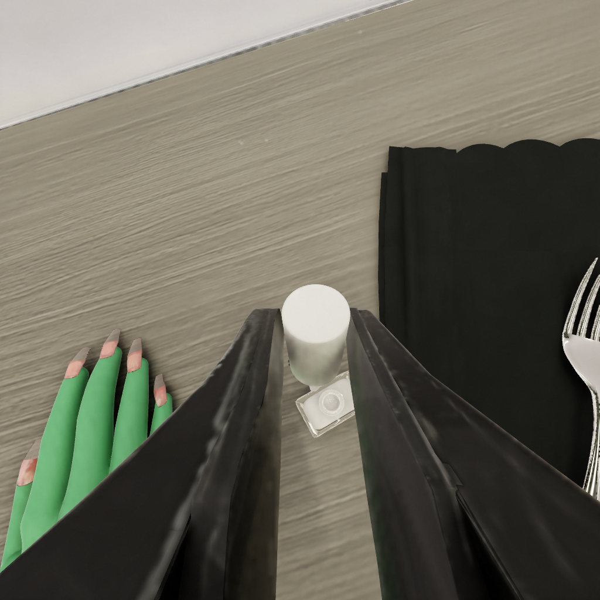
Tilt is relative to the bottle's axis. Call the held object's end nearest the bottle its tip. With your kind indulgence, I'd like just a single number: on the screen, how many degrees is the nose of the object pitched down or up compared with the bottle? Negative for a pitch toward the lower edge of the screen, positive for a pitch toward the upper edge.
-13°
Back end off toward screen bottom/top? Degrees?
Toward screen top, 13°
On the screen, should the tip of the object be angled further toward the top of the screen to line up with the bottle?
Yes
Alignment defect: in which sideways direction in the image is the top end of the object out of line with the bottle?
Right
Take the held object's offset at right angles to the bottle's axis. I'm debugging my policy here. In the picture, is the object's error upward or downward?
Upward
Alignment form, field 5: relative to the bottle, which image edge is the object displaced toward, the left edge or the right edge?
Left edge
